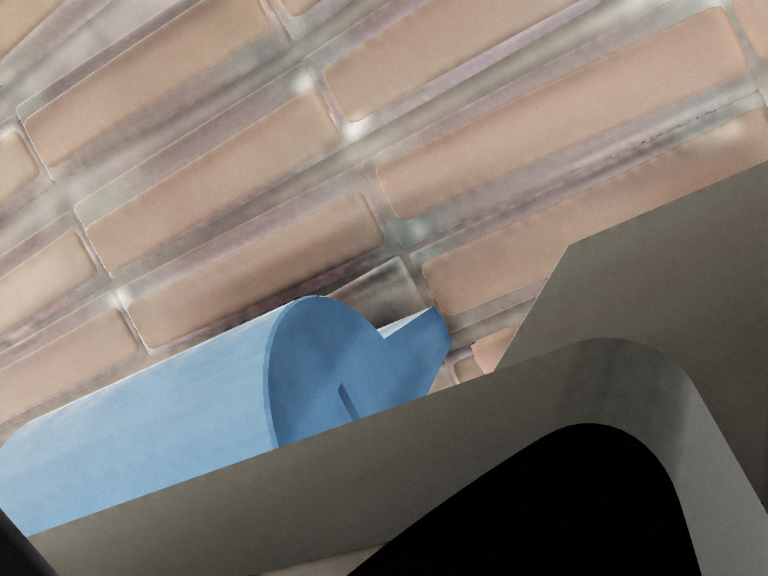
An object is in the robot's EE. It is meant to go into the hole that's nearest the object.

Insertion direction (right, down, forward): [-0.82, 0.36, 0.44]
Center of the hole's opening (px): (359, 425)
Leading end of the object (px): (489, 381)
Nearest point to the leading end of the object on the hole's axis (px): (493, 377)
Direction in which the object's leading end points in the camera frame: [-0.77, 0.35, 0.54]

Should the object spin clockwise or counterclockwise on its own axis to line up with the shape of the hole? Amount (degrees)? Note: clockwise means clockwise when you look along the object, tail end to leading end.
Clockwise, 12 deg
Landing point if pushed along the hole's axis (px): (353, 429)

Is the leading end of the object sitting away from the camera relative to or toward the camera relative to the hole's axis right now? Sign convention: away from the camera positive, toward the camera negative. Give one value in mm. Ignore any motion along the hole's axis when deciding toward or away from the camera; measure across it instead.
-2.0

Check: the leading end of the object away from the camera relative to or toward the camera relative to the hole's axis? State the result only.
Toward

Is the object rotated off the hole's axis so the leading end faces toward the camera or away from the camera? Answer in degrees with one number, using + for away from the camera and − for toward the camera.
6
